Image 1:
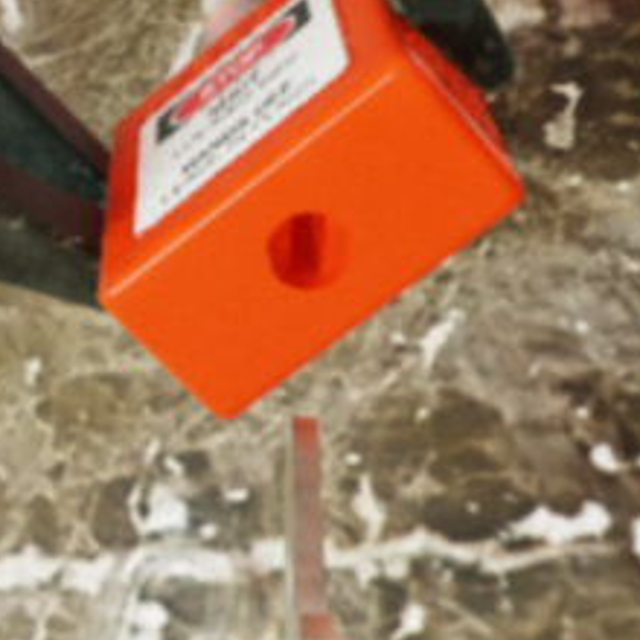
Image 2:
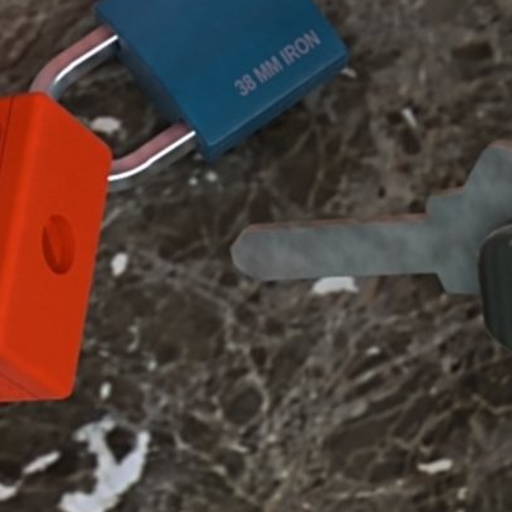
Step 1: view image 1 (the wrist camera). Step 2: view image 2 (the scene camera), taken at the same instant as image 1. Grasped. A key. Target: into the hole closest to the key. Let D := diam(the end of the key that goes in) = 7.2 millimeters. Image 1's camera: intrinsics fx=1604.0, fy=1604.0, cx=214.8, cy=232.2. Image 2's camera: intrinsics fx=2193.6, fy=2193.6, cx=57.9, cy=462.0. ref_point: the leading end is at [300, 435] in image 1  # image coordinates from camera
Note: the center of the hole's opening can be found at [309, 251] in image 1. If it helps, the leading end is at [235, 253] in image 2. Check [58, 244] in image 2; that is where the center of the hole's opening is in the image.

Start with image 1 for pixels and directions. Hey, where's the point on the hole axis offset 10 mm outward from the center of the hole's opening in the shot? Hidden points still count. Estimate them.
[317, 300]
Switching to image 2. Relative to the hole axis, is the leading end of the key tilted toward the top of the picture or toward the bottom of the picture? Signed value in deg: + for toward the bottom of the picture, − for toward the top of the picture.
-1
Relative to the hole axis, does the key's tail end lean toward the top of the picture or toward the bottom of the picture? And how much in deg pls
Down, 1°
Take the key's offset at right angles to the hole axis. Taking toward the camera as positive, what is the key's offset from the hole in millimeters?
1.7 mm
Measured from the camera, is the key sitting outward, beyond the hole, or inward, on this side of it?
Inward
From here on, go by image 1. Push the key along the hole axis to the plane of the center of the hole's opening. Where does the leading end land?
[279, 275]
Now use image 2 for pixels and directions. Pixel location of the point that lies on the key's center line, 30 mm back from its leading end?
[442, 241]
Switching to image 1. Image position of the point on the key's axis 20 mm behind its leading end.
[304, 592]
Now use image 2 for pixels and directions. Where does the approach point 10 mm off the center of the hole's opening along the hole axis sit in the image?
[119, 238]
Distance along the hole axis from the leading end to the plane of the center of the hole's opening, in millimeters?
28.6 mm
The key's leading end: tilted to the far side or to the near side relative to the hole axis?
Far side
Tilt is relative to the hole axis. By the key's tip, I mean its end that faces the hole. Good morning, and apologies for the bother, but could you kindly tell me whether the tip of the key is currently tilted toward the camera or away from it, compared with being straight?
Away
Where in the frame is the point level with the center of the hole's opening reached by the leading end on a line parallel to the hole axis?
[54, 270]
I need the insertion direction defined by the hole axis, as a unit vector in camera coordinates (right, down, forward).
[-0.83, 0.03, 0.56]
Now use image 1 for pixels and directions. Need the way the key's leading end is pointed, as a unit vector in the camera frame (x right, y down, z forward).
[0.03, -0.44, 0.90]
